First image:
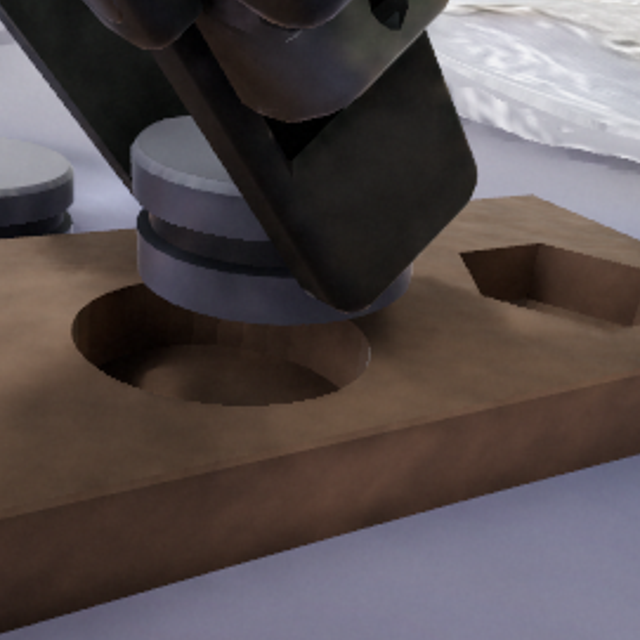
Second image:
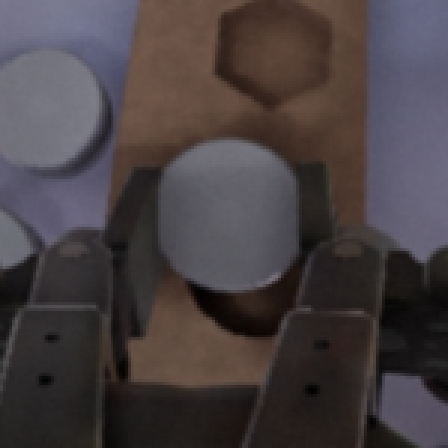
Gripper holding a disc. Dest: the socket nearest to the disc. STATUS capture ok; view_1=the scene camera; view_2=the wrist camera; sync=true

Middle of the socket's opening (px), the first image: [223, 334]
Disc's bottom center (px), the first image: [274, 273]
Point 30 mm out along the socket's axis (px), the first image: [245, 62]
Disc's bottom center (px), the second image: [235, 221]
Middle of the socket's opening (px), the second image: [257, 266]
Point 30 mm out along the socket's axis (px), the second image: [248, 248]
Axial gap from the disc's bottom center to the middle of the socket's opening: 4 mm
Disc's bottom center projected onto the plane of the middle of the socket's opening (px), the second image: [236, 224]
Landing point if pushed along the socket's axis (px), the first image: [270, 305]
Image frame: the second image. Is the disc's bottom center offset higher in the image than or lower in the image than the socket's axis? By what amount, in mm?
Higher, 10 mm
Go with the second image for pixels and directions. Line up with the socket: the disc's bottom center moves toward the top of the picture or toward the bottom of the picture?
Down
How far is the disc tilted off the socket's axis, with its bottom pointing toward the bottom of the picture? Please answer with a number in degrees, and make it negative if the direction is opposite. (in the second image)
-4
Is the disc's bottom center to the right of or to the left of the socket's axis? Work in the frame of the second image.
Left
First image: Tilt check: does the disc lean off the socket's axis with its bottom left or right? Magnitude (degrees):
Right, 4°
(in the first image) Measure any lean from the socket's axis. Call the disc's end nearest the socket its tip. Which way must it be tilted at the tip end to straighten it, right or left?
left
